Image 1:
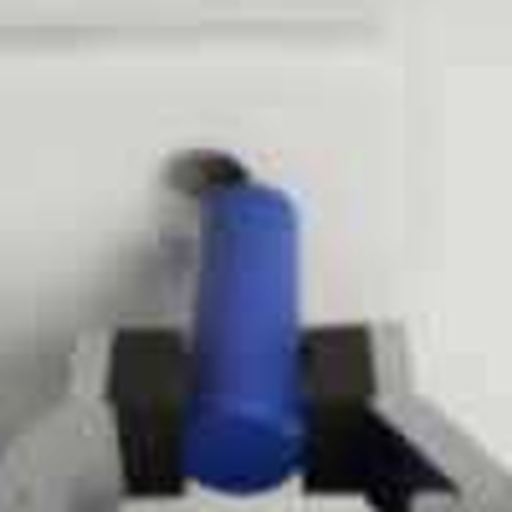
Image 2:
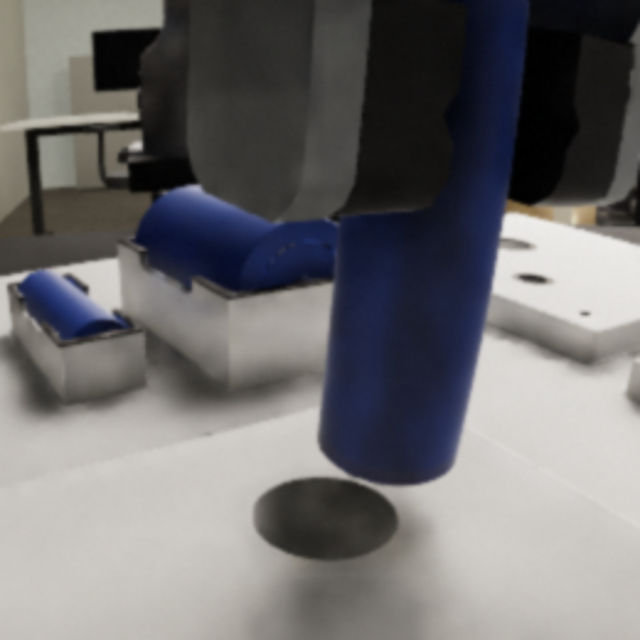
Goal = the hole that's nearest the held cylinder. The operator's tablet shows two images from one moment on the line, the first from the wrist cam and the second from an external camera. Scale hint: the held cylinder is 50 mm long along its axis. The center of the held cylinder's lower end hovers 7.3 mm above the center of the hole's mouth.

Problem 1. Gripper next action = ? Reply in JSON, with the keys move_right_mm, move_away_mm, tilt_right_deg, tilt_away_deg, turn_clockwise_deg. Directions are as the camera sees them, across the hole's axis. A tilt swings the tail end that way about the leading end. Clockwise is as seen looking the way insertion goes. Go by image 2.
{"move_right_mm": -6.5, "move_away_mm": -4.1, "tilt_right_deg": -4, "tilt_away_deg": 5, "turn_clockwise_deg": 0}

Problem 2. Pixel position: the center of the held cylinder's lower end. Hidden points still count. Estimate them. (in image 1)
[248, 223]

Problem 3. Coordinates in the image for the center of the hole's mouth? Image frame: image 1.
[202, 196]

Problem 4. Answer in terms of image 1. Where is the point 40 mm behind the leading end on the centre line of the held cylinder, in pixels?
[241, 402]

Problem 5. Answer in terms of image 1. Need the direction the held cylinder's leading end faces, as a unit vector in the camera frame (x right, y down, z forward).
[0.05, -0.54, 0.84]

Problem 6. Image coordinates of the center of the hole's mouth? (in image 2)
[324, 514]

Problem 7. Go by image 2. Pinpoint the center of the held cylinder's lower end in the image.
[386, 446]

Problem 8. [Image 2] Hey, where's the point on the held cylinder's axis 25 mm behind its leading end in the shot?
[418, 235]

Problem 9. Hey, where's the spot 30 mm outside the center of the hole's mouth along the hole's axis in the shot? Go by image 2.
[336, 256]

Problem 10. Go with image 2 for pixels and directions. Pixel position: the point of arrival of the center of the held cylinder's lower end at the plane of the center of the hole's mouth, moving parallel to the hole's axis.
[381, 499]

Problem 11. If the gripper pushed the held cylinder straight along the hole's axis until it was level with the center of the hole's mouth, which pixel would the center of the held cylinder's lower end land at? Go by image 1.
[249, 200]
